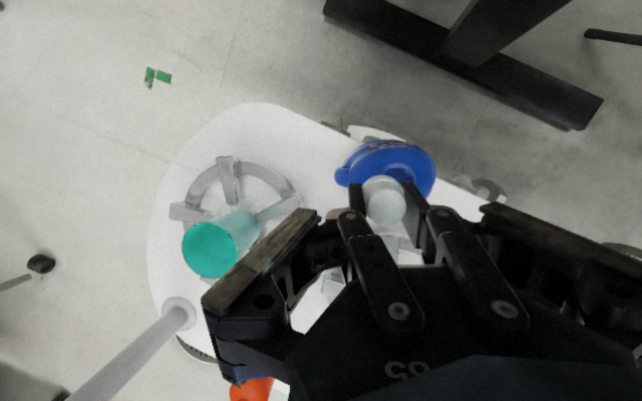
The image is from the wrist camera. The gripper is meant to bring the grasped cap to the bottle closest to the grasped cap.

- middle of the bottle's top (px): [398, 184]
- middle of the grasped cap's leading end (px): [380, 196]
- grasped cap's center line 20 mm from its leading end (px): [385, 206]
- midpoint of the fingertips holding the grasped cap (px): [379, 197]
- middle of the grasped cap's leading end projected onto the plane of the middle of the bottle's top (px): [379, 193]
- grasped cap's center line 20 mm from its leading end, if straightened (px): [382, 203]
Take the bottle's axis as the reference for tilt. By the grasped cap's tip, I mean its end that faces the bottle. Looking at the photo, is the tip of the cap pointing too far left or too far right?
It's pointing too far left.
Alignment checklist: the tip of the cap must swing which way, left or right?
right
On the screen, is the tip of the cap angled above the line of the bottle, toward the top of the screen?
Yes
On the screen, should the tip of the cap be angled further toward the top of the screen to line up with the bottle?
No
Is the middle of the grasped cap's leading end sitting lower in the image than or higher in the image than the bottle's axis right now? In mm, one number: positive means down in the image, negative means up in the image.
5.7
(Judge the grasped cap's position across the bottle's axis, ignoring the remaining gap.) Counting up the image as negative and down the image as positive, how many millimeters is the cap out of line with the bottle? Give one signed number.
+5.7 mm
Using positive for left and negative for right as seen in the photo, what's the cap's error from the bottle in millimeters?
+10.5 mm
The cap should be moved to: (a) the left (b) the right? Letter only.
b
